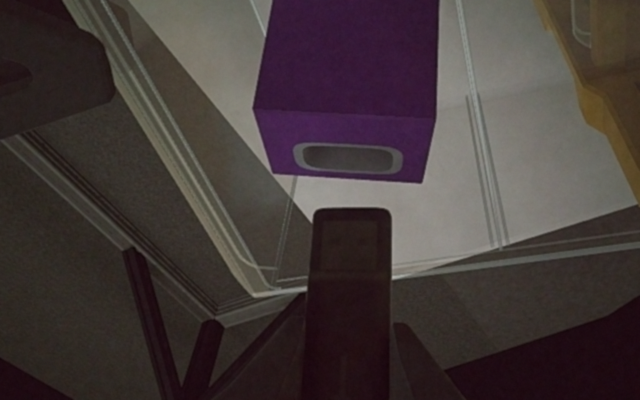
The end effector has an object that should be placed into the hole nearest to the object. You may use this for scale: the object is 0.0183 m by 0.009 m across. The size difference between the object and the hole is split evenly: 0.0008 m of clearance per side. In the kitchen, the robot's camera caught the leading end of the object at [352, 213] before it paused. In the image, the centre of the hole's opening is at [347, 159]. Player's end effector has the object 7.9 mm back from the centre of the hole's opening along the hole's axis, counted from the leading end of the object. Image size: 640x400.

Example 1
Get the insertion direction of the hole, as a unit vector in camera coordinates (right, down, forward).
[0.11, -0.90, 0.41]

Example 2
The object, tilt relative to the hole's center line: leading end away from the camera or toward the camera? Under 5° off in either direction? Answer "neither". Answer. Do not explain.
neither

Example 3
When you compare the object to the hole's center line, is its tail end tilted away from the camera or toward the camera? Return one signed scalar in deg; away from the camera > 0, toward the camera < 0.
-4

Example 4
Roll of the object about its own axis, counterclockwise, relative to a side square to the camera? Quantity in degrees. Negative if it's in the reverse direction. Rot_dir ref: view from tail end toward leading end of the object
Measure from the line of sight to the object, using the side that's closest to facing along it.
6

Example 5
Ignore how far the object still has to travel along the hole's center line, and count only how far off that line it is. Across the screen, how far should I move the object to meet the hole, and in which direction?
2 mm to the left

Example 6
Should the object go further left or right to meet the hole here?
left

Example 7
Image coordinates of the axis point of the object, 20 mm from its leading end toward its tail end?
[349, 296]

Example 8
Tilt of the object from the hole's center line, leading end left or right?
left

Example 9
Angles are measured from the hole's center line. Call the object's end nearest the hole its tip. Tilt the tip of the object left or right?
Right

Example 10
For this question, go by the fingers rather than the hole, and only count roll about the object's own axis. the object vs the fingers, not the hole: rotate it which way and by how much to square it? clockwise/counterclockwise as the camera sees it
clockwise, 6°

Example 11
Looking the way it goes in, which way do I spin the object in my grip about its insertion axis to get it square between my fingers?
Clockwise

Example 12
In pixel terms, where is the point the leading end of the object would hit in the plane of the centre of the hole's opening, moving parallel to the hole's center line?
[355, 183]

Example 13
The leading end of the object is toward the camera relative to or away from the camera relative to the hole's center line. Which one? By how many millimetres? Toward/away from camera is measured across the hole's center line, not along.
12 mm away

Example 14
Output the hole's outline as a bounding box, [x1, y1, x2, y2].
[302, 145, 393, 171]

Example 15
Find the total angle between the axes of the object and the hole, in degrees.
5
